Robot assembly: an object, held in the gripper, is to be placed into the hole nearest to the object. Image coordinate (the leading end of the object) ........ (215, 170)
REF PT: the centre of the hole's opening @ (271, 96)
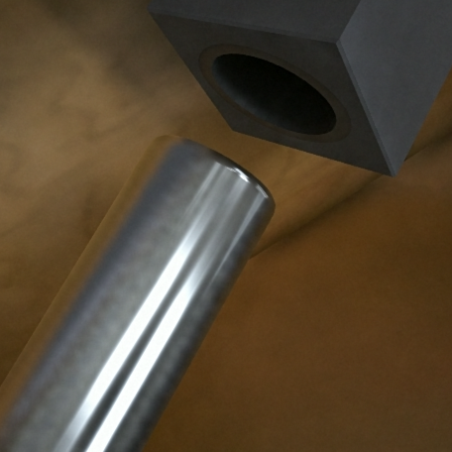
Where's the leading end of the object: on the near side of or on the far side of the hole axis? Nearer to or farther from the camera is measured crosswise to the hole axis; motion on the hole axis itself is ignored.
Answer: Near side
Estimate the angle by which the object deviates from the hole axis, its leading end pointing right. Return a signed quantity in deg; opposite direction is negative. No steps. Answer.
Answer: +1
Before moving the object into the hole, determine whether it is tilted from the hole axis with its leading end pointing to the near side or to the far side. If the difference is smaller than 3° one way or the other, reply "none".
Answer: none
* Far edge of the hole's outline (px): (258, 117)
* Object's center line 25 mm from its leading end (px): (146, 287)
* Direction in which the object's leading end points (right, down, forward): [0.52, -0.83, 0.20]
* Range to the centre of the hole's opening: 13.9 cm
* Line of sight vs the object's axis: 75°
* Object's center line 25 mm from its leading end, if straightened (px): (147, 288)
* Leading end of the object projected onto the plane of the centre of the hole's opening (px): (265, 83)
